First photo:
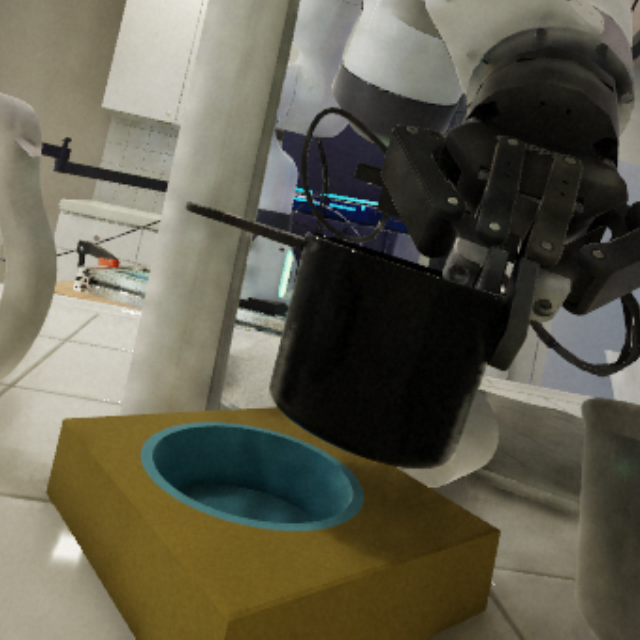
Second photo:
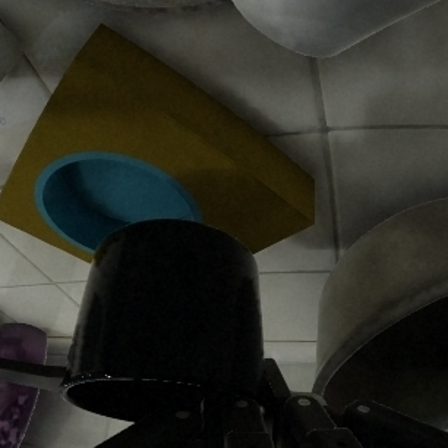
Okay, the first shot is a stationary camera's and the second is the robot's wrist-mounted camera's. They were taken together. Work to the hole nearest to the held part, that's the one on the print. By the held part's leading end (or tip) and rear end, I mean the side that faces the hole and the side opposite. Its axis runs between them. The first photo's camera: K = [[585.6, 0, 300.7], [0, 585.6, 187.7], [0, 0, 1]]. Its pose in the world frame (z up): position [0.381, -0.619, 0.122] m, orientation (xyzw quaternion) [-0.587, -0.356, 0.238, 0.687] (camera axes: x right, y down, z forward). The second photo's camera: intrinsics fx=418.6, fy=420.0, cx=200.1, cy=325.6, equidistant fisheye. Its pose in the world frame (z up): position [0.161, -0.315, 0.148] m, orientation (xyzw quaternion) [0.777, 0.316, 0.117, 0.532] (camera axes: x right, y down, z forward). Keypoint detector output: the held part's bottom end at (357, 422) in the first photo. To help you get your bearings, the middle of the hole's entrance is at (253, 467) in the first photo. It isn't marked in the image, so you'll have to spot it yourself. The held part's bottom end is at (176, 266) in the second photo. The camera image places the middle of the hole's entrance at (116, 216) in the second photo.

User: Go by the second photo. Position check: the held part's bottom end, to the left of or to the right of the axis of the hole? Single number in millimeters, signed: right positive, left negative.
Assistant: 32
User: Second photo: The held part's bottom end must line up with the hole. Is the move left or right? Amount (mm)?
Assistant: left, 32 mm
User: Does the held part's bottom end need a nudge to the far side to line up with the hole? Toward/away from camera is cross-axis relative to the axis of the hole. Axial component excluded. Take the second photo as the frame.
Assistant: yes
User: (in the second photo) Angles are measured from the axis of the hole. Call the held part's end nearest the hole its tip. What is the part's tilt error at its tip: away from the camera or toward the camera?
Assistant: The tip is off by 2° away from the camera.
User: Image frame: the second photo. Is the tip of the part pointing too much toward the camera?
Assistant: No
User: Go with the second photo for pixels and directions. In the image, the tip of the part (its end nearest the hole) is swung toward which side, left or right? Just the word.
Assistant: left
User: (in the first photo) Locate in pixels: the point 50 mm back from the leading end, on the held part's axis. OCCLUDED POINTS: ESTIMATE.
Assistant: (397, 292)
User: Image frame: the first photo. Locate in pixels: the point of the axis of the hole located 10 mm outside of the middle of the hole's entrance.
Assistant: (259, 440)
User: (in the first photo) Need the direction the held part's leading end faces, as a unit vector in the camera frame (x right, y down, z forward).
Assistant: [-0.30, 0.95, -0.04]
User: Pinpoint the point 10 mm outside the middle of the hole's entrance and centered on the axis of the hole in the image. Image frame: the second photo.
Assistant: (110, 232)
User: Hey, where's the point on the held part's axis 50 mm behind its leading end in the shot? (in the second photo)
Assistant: (165, 379)
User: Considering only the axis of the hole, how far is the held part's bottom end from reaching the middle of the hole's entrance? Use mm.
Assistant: 25 mm
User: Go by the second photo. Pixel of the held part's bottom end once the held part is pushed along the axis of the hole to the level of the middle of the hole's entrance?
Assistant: (186, 220)
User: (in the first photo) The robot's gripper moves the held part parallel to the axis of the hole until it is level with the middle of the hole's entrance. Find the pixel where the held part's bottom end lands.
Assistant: (343, 492)
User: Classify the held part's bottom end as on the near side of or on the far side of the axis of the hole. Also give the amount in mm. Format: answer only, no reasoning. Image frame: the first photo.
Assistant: near side, 1 mm
